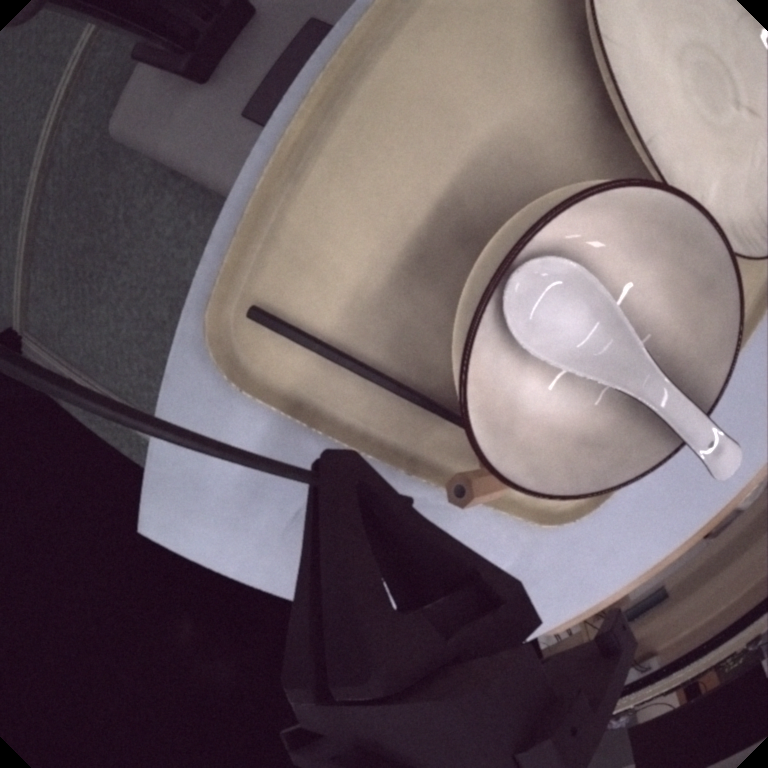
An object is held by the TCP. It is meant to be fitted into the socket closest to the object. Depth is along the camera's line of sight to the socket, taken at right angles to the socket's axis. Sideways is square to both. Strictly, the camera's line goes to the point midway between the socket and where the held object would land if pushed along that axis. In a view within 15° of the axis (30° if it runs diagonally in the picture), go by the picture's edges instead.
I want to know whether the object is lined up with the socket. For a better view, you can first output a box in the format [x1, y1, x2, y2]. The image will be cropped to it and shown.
[380, 450, 480, 550]
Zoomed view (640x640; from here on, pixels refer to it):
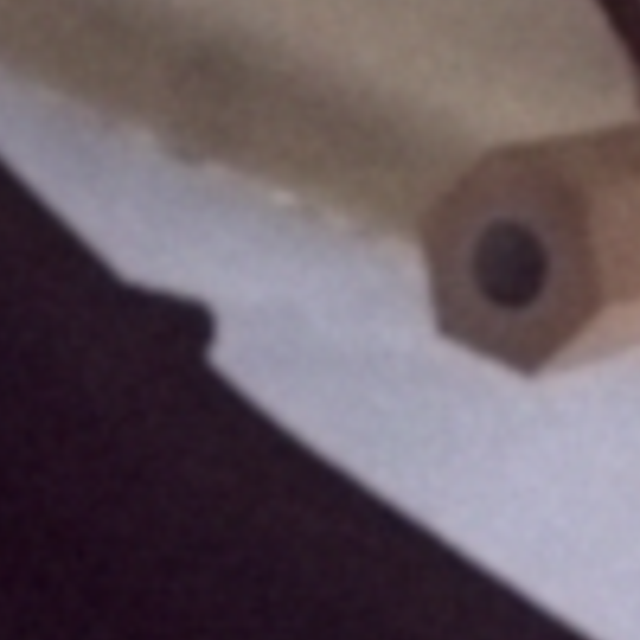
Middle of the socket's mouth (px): (508, 265)
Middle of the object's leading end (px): (201, 333)
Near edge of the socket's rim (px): (547, 255)
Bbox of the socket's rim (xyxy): [470, 218, 548, 311]
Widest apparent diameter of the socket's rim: 93 px
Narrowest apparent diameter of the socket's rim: 77 px
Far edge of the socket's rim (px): (471, 274)
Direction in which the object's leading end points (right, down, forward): [0.79, 0.36, 0.50]
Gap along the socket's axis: 33.1 mm
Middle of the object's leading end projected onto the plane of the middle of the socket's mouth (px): (508, 264)

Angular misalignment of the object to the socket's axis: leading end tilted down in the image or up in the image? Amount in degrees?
Hard to tell from this view: somewhere between 8° up and 34° down. A closer look or another angle would help.

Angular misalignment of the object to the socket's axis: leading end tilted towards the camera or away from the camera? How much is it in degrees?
Unclear from this view: probably between 33° towards and 9° away. I'd look again from closer, or from another side.
